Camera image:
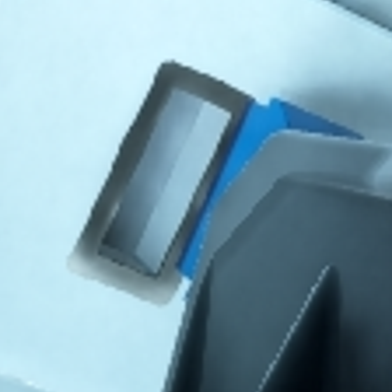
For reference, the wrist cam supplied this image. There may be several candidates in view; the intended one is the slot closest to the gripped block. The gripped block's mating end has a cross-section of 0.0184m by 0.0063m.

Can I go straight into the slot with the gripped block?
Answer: No. Move the gripped block 4.4 mm left and 1.1 mm down in the image. Then guide it straight in.
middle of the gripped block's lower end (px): (238,194)
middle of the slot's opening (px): (165,184)
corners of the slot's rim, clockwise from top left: (174,85), (235,114), (157,280), (94,254)
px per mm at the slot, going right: 9.2
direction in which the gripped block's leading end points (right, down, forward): [-0.30, -0.23, 0.93]
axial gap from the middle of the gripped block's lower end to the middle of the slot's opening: 12.0 mm
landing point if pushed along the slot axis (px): (205,170)
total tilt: 0 deg
